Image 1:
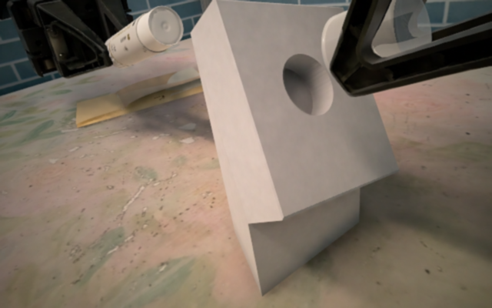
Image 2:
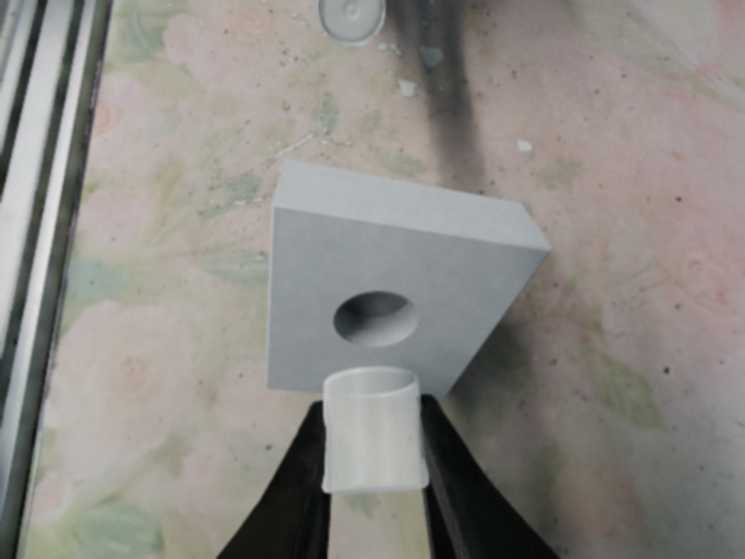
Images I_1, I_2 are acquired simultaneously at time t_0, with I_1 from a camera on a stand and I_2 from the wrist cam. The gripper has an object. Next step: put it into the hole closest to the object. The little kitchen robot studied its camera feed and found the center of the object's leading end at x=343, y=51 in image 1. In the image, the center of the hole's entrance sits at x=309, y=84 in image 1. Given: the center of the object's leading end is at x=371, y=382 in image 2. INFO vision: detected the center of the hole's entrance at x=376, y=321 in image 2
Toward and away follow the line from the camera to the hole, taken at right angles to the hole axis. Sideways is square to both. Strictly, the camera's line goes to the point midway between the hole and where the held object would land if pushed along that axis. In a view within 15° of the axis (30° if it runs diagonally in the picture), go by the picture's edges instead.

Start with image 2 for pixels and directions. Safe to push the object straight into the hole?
Not yet. Swing the object's tail end 14° toward the viewer, pivoting on its leading end. Move the object 3 mm to the right and 4 mm away from the viewer. Then guide it straight in.

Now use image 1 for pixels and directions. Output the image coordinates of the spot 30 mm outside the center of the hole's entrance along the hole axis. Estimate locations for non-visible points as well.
x=365, y=50

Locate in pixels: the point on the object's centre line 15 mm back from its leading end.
x=382, y=39

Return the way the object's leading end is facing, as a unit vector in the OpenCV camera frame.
[-0.60, 0.01, 0.80]

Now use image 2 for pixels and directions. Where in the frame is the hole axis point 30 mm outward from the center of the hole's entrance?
x=383, y=407

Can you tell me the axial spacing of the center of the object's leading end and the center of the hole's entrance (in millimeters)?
24

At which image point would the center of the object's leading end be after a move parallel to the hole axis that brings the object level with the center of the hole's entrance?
x=367, y=314

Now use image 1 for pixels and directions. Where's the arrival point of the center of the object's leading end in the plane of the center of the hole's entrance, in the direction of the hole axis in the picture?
x=301, y=78
